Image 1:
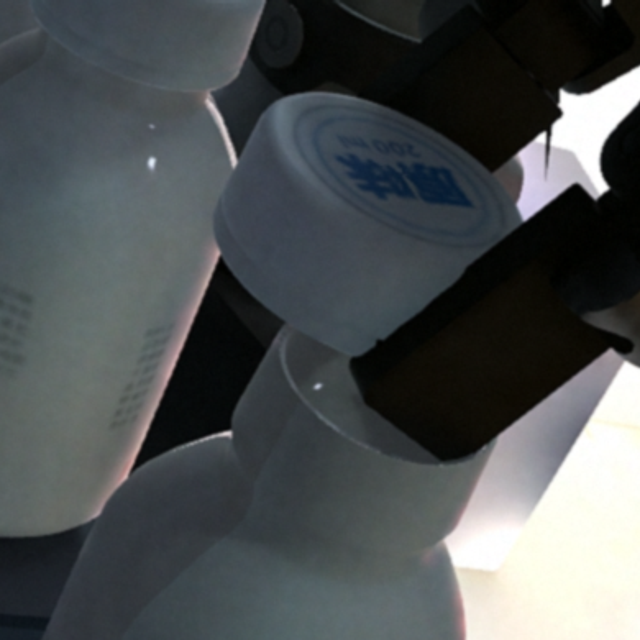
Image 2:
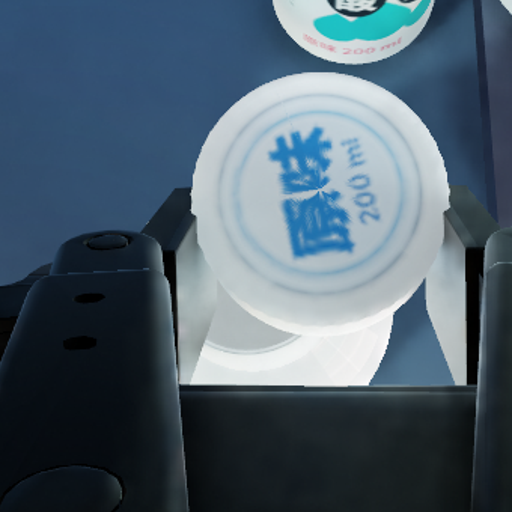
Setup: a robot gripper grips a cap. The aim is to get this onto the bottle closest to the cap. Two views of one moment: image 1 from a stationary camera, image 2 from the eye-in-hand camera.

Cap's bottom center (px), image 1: (348, 273)
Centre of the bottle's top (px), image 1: (389, 385)
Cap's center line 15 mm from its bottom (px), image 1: (395, 185)
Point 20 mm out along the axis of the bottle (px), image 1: (451, 268)
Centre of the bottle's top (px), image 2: (249, 260)
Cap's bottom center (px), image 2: (320, 212)
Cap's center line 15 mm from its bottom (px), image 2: (319, 192)
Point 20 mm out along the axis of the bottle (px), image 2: (239, 236)
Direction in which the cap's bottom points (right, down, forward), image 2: [0.02, 0.38, 0.93]
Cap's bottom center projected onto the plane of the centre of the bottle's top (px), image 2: (319, 224)
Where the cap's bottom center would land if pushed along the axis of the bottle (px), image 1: (324, 321)
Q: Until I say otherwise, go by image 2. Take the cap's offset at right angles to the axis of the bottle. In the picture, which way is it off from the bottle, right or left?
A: right
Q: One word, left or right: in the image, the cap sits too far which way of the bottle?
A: right
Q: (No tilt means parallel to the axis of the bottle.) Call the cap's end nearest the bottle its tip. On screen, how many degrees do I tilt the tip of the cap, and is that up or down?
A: 1.7°, down
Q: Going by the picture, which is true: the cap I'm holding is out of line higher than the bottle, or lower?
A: higher
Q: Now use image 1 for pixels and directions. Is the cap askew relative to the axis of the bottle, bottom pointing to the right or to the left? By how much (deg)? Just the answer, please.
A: Left, 1.8°
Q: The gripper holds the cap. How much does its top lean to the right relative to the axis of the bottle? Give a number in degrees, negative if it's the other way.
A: 1.8
